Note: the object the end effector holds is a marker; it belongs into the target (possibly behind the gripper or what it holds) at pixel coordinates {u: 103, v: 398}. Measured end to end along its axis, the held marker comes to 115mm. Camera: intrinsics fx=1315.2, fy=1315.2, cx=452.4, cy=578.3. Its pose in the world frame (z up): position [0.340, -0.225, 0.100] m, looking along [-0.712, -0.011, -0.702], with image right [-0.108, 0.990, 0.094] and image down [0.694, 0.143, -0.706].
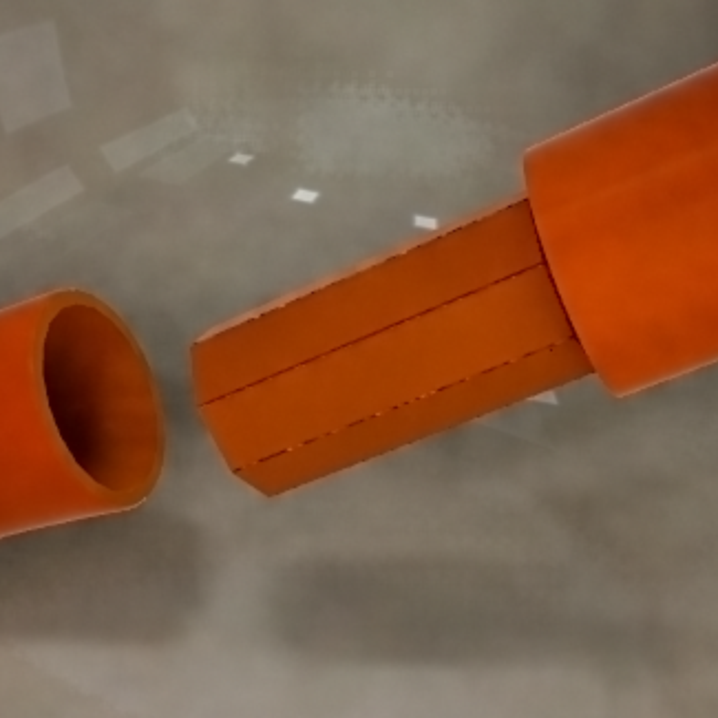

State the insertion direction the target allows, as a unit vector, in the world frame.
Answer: [0.00, -0.90, -0.45]
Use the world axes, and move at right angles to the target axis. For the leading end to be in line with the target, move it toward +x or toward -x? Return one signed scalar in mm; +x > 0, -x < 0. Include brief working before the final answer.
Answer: Move toward the bottom of the picture ≈ -3.7 mm, along [0.50, 0.38, -0.77]
Move away from the viewer ≈ 1.1 mm, along [-0.86, 0.22, -0.45]
x: -3.7 × 0.5 + 1.1 × -0.86 = -2.8 mm
=> -2.8
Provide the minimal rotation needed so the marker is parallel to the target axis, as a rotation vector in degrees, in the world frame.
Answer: [-5, 2, -4]
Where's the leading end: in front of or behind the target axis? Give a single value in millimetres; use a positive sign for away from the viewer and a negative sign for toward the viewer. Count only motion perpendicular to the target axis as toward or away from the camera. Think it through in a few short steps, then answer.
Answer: Leading end at [241, 412], target at [103, 398]
Gap along the axis ≈ 11.6 mm
Pushed straight in, it lands at [110, 446]
Its miss has a component of 7.4 px toward the viewer
Scale that way ≈ 6.87 px/mm
Offset = 7.4 / 6.87 = 1.1 mm
=> -1.1
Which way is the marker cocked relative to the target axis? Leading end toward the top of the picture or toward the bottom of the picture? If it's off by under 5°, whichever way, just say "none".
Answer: Down
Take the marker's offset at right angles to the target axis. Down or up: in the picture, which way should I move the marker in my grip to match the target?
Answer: up
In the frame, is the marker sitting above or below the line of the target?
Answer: Below
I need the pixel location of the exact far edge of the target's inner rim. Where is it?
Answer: [150, 387]
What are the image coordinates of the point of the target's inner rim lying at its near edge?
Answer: [50, 411]
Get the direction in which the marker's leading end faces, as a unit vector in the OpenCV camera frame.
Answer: [-0.90, 0.31, 0.31]
